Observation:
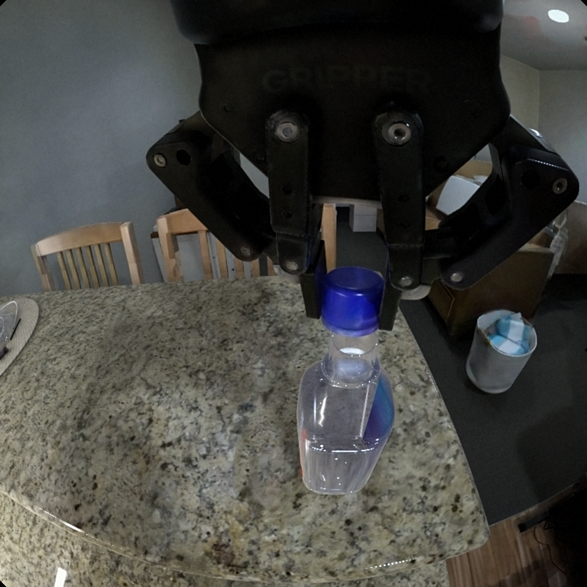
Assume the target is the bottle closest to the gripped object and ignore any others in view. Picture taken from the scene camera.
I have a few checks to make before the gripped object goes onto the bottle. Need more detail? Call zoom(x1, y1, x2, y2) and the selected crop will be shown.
zoom(280, 210, 430, 360)
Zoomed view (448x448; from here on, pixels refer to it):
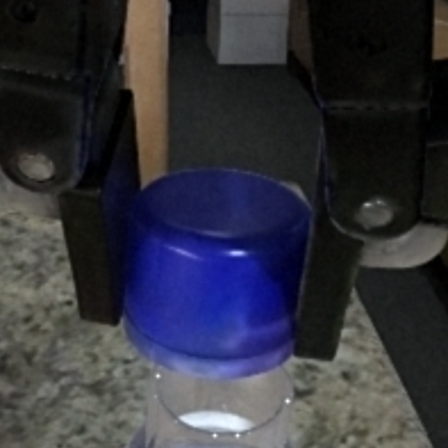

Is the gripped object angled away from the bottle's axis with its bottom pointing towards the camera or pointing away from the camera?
towards

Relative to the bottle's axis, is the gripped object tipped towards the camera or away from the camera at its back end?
away

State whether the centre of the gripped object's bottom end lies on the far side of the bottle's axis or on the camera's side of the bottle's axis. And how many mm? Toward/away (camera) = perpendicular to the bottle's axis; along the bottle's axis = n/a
6.5 mm to the far side

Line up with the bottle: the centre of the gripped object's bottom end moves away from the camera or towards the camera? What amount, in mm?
6.5 mm towards

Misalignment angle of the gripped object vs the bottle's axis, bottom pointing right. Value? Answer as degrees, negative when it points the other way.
-1
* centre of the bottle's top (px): (221, 386)
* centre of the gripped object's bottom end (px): (212, 324)
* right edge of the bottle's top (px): (294, 393)
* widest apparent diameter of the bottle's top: 146 px
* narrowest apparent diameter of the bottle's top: 100 px
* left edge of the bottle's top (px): (148, 378)
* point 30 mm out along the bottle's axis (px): (237, 237)
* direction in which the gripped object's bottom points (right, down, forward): [0.02, 0.87, 0.49]
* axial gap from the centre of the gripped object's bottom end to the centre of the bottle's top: 7.9 mm
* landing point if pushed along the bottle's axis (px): (209, 360)
